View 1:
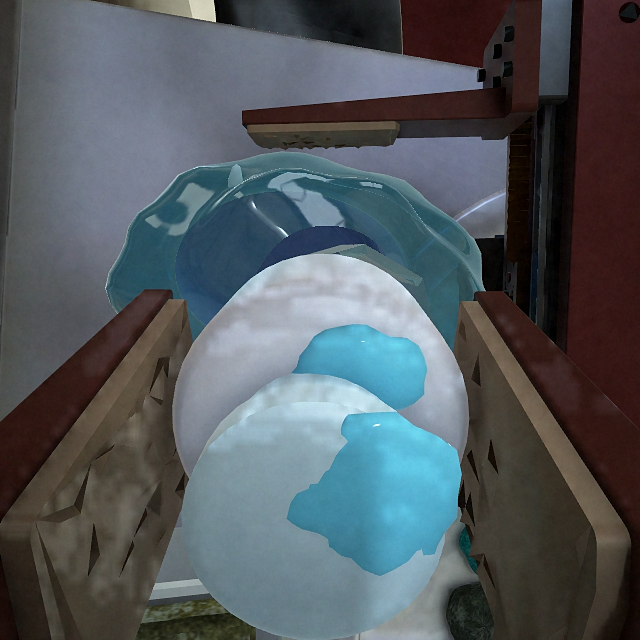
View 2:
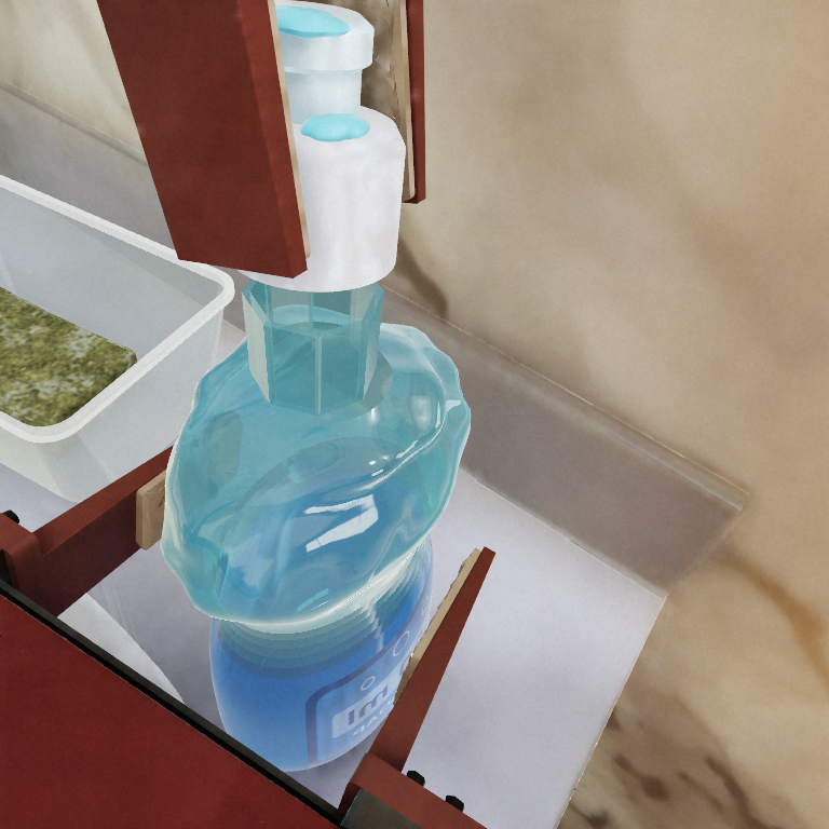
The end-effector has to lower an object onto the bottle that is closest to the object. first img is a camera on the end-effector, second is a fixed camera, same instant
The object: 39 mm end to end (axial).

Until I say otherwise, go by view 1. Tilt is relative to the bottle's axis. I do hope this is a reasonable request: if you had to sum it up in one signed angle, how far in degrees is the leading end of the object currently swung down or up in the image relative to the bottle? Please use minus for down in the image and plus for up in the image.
+5°
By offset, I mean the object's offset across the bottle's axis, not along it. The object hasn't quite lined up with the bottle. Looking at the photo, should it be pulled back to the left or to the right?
It should be pulled back to the right.
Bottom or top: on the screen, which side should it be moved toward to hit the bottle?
top
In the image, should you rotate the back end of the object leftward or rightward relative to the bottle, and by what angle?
Rightward, 9°
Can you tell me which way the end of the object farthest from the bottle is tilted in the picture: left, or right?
Left
